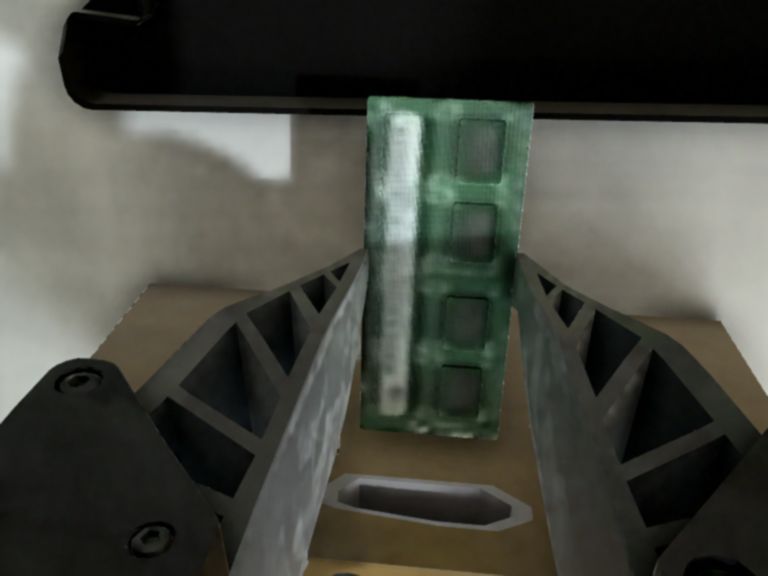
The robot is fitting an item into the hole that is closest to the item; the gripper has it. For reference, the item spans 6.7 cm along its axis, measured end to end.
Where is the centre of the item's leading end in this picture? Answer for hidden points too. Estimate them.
(428, 433)

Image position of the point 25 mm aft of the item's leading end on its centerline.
(435, 322)

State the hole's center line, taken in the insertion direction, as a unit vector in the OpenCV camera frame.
[-0.02, 0.87, 0.50]

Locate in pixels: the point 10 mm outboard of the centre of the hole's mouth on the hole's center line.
(426, 463)

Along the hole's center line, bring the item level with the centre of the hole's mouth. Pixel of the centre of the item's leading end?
(426, 456)

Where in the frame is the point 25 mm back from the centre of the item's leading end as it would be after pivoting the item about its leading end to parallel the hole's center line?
(435, 333)

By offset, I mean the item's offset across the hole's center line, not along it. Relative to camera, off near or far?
Far

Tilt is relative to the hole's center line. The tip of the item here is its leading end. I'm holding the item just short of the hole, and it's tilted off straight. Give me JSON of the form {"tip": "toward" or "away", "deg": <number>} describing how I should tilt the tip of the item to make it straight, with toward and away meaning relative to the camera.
{"tip": "away", "deg": 9}

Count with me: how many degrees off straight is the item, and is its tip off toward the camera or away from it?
9 degrees, toward the camera.
